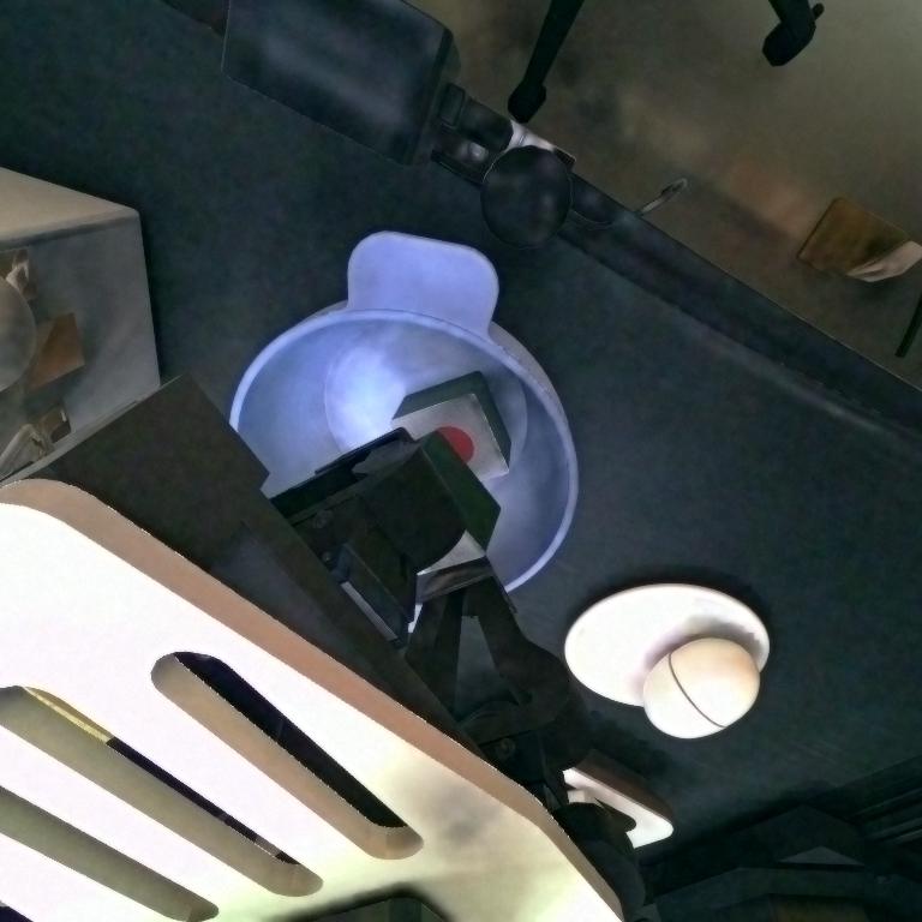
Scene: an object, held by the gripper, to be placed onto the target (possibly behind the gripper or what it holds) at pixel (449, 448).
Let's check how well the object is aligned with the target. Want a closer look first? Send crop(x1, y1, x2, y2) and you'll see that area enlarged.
crop(290, 350, 550, 610)
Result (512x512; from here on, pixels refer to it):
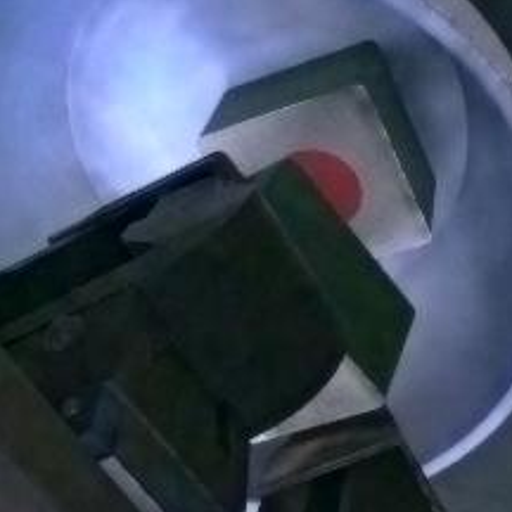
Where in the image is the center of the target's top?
[314, 193]
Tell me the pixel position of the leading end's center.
[283, 268]
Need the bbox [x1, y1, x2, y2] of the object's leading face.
[150, 151, 421, 363]
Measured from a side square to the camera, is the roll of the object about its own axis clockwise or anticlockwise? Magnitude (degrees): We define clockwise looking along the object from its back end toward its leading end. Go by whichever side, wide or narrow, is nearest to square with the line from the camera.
30° clockwise
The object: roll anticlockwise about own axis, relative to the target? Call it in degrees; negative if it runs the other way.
13
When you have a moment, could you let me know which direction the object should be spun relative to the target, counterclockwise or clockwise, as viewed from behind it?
Clockwise
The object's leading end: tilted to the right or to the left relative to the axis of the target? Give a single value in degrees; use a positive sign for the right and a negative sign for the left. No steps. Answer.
7
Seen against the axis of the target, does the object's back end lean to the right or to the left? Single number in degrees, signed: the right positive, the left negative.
-7
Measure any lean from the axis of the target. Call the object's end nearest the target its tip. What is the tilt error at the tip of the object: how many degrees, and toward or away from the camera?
8° toward the camera
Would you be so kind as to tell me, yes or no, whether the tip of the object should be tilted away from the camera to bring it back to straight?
Yes
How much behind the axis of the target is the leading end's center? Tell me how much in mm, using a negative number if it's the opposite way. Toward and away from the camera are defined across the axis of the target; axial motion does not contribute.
4.1
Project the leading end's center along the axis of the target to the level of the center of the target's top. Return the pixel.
[302, 208]
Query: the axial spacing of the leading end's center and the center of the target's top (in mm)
20.3
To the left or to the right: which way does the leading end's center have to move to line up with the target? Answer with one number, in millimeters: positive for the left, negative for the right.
-1.2
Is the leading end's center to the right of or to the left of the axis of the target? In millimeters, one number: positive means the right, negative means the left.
-1.2
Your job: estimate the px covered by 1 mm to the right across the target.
5.2
